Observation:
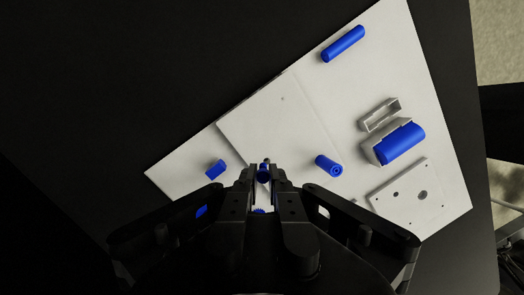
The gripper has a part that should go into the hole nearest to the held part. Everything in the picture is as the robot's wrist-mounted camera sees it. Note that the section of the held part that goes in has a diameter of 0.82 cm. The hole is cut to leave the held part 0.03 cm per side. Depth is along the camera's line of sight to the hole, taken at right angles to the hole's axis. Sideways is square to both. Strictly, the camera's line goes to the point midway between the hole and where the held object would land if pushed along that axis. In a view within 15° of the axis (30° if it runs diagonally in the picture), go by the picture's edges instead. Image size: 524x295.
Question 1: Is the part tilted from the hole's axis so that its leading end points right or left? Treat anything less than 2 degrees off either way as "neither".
right

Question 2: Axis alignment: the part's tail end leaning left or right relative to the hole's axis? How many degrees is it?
left, 8.0 degrees

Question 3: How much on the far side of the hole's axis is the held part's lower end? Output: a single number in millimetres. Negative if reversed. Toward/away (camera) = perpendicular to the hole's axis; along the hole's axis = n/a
-8

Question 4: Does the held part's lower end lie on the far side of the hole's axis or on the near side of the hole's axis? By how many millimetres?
near side, 8 mm

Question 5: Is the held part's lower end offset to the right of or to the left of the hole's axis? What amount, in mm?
left, 6 mm

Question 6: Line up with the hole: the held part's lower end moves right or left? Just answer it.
right

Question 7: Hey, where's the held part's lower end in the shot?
(263, 165)

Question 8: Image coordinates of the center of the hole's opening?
(266, 161)

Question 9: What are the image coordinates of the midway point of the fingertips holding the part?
(263, 175)

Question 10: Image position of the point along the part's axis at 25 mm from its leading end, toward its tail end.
(262, 175)

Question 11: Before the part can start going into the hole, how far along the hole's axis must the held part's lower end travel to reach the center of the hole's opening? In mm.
Hard to tell at this size: roughly 17 to 38 mm. A closer look would help.

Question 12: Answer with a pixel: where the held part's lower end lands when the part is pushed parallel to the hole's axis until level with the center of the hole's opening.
(260, 157)
